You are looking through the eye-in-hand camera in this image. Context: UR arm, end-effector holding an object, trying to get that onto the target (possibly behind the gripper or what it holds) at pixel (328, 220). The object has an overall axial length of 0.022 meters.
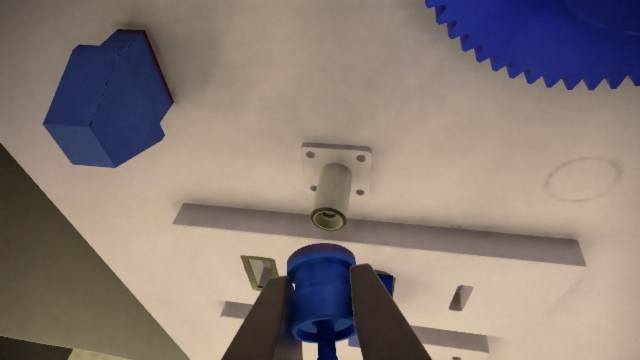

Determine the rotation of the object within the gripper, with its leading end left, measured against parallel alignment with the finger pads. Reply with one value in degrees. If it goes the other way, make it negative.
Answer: 0
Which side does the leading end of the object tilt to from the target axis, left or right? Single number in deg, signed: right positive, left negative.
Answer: -13
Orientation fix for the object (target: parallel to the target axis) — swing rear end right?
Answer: no
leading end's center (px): [320, 260]
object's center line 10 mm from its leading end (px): [324, 305]
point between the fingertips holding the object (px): [317, 286]
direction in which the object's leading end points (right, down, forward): [-0.06, -0.75, 0.66]
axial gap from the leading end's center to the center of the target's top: 10 mm
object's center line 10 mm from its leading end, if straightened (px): [312, 304]
